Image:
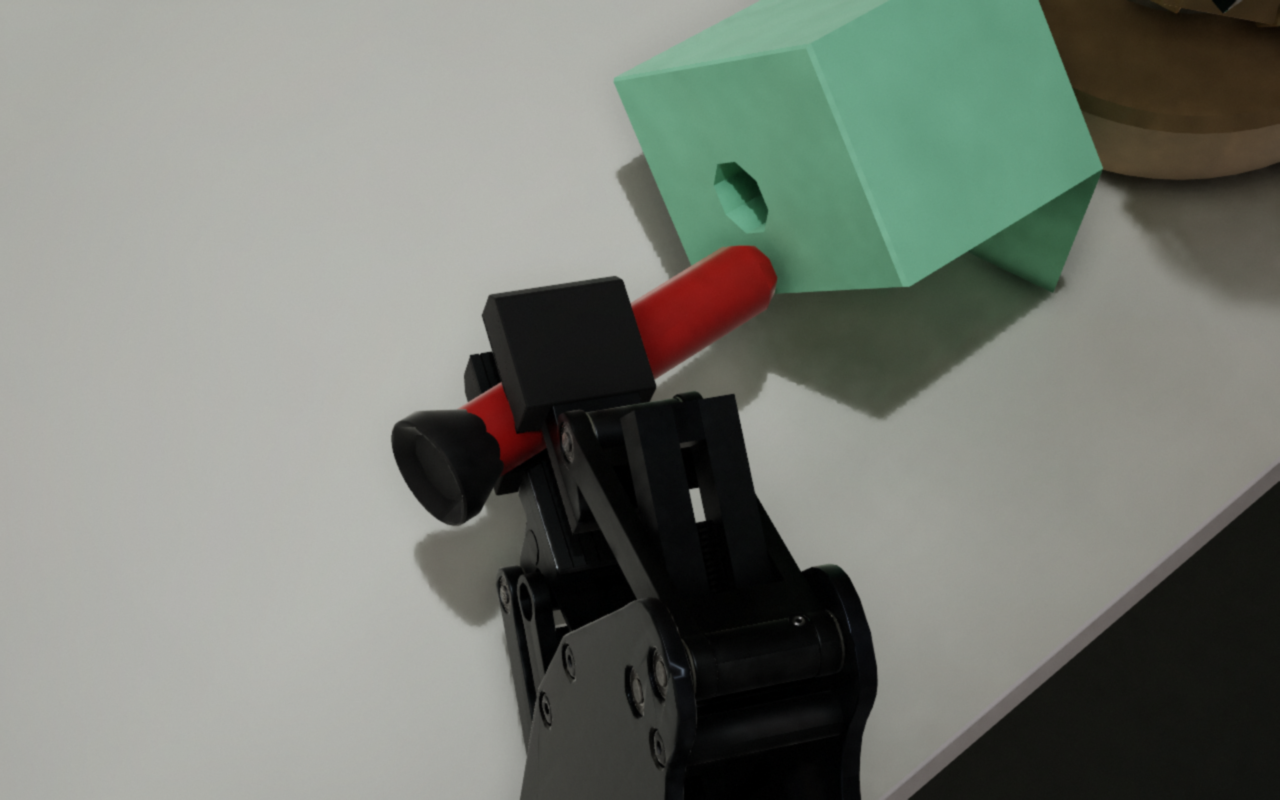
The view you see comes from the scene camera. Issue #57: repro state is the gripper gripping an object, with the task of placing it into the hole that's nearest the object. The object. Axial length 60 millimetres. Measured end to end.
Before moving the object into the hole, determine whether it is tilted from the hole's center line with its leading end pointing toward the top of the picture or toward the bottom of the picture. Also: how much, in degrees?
Up, 1 degree

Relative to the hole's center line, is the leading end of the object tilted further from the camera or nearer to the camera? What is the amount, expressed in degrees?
Nearer, 1 degree

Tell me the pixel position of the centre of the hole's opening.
(740, 197)

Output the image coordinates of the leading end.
(760, 268)

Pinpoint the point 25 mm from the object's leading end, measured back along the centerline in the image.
(626, 350)

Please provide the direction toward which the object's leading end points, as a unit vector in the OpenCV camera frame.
[0.75, -0.47, 0.46]

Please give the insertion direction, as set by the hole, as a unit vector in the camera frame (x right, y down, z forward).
[0.76, -0.45, 0.47]

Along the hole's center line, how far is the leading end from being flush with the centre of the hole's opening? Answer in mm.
2 mm

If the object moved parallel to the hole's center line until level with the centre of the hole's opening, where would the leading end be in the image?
(771, 261)

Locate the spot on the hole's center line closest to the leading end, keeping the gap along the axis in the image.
(729, 204)

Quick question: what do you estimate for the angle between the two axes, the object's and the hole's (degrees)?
1 degree
